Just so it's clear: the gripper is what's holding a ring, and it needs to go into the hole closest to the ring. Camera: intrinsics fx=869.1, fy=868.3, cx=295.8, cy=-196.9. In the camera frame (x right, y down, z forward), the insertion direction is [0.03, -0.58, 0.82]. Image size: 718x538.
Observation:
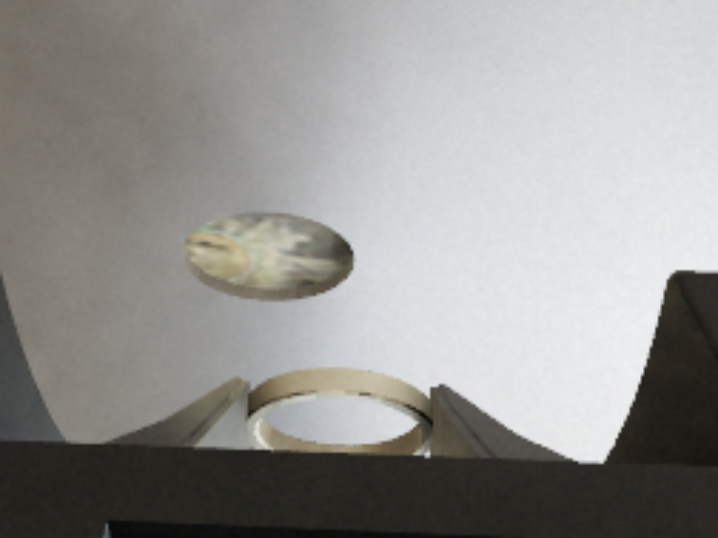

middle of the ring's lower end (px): [339, 411]
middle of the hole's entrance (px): [268, 259]
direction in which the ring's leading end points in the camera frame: [0.04, -0.56, 0.83]
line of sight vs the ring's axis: 69.1°
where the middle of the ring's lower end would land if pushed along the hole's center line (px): [337, 273]
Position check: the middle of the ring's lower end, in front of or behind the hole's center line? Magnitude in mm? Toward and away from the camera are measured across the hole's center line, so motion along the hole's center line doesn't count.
4.4 mm behind
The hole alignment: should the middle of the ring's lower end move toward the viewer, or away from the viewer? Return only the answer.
toward
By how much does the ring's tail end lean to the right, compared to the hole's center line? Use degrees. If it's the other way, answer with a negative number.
-1.0
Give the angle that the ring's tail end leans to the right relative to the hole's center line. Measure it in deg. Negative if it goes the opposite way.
-1.0
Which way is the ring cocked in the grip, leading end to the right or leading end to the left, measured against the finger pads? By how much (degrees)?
Unclear from this view: somewhere between 12.0° left and 20.0° right. A closer look or another angle would help.
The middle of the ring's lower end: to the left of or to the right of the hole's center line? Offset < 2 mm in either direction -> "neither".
right
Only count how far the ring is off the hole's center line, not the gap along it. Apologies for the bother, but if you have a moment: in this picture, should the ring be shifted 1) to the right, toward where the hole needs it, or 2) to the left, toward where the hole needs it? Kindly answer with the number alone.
2
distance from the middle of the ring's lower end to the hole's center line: 13.2 mm
